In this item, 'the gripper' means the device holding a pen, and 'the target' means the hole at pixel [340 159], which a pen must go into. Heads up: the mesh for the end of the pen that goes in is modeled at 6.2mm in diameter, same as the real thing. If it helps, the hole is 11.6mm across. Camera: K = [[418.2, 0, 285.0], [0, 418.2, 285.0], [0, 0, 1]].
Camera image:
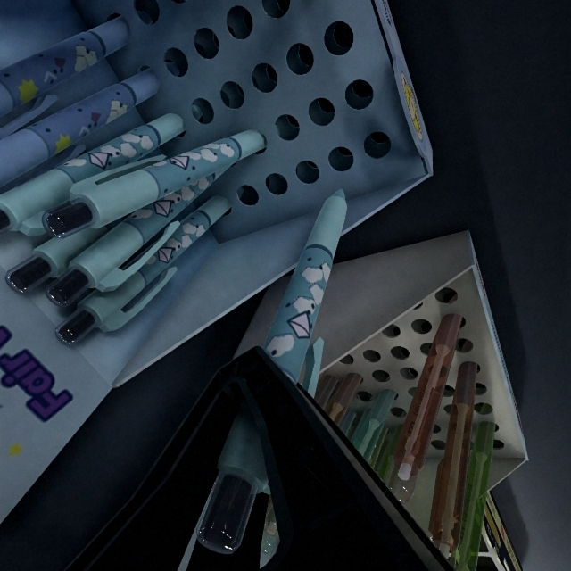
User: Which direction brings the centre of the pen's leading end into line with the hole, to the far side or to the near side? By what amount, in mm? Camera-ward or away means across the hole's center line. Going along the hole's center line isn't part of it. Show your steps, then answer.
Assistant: Leading end at (340, 191), hole at (340, 159)
Gap along the axis ≈ 18.3 mm
Pushed straight in, it lands at (347, 174)
Its miss has a component of 11.9 px to the far side
Scale that way ≈ 2.12 px/mm
Offset = 11.9 / 2.12 = 5.6 mm
=> Near side, 5.6 mm
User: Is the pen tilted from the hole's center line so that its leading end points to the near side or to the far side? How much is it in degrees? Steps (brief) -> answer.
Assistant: If it were straight, the pen would be seen about 26° from end-on
It's seen about 27° from end-on
Its tail end leans 27 - 26 = 1° to the far side, so its leading end points to the near side
=> Near side, 1 deg
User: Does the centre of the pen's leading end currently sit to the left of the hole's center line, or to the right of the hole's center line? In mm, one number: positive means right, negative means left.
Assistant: 5.2
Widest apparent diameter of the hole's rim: 26 px
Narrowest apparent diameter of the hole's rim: 25 px
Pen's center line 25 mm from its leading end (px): (330, 220)
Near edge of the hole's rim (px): (345, 147)
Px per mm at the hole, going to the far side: 2.2
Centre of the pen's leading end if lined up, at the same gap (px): (334, 175)
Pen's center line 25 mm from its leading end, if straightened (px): (330, 219)
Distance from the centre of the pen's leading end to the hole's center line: 7.6 mm
